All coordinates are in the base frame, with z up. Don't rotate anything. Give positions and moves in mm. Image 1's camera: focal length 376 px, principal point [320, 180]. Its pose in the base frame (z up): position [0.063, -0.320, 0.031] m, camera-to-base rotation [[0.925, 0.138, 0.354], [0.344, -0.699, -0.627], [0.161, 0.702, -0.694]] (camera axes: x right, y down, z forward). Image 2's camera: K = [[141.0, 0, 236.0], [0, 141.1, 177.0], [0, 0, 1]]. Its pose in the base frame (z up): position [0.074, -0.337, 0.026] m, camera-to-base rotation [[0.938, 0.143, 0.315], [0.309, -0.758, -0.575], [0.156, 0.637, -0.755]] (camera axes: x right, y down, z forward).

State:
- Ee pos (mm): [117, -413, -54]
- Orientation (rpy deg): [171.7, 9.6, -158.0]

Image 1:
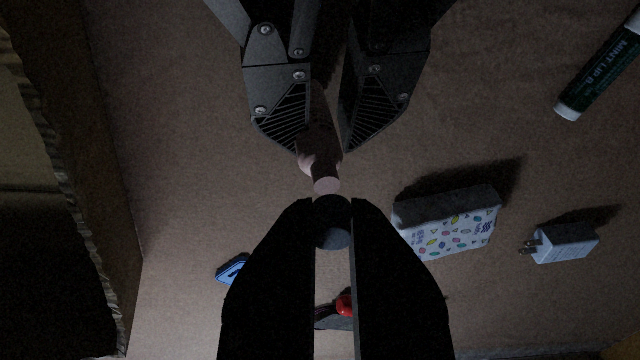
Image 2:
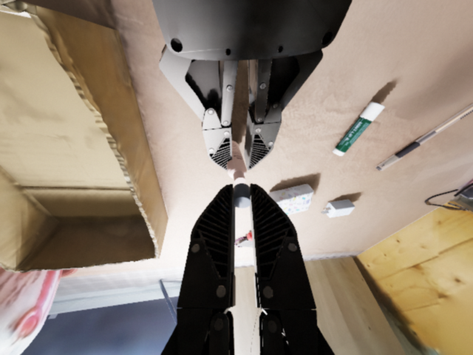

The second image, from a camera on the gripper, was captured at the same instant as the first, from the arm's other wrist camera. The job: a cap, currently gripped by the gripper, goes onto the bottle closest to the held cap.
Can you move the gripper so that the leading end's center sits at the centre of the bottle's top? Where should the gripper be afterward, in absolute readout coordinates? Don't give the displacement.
[121, -420, -72]
